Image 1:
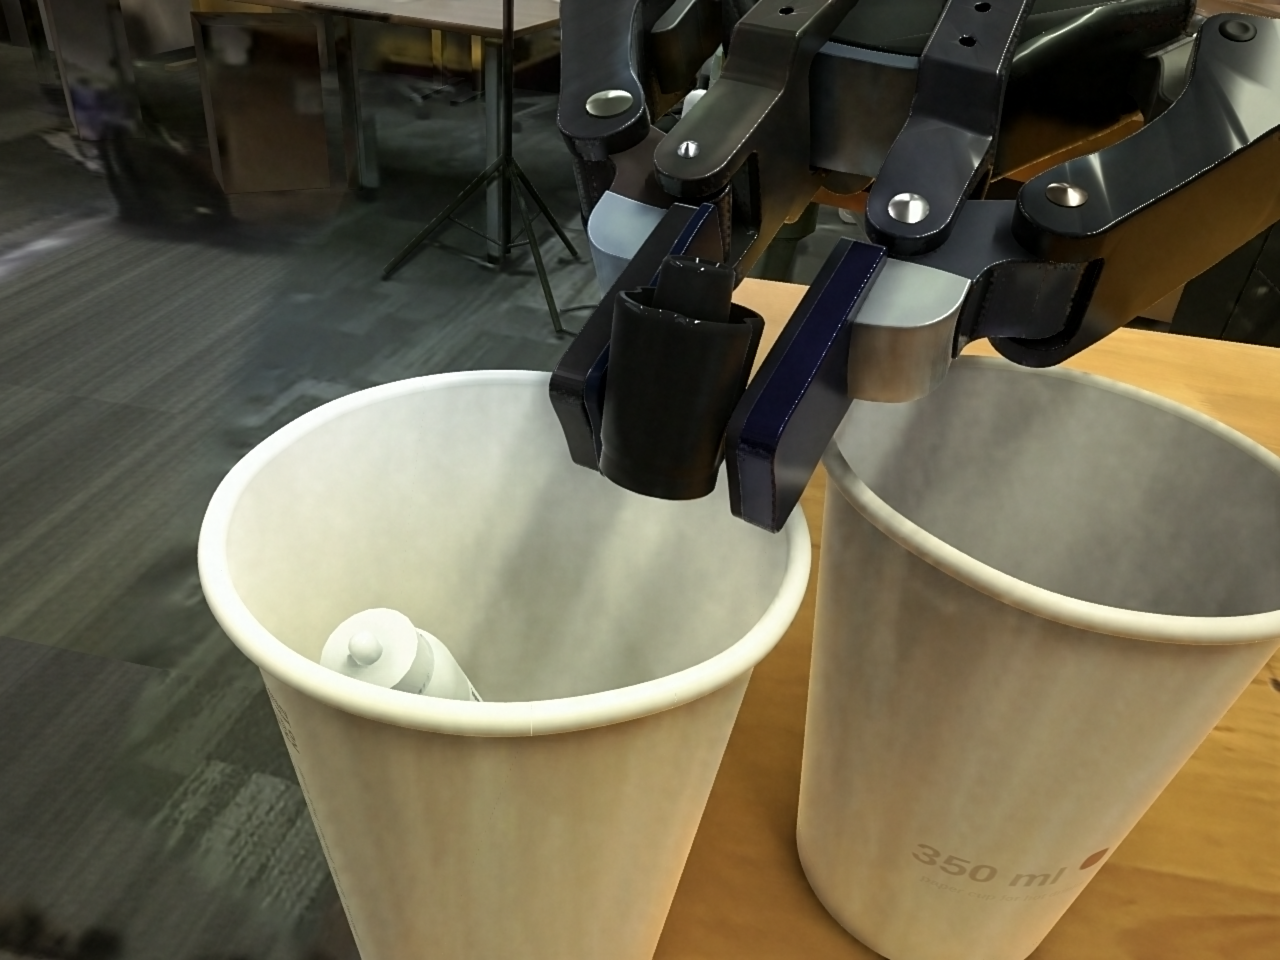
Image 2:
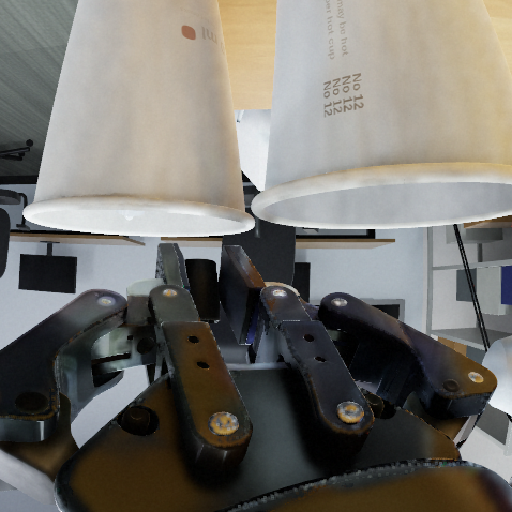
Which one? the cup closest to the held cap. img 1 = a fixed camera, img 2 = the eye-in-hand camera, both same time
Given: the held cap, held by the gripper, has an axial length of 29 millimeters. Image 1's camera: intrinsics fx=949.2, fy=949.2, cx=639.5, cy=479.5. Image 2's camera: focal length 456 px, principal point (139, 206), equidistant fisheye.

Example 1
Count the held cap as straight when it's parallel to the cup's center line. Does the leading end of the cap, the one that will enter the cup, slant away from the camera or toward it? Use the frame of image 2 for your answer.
away
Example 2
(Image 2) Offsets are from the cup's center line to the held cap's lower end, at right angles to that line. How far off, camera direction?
4.8 mm too far from the camera.
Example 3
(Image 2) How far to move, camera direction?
4.8 mm toward the camera.
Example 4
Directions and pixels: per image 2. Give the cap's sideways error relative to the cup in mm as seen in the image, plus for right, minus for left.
+22.8 mm
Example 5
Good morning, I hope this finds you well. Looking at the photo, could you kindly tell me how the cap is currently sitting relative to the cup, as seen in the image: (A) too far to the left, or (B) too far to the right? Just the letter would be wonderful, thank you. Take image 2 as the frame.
B
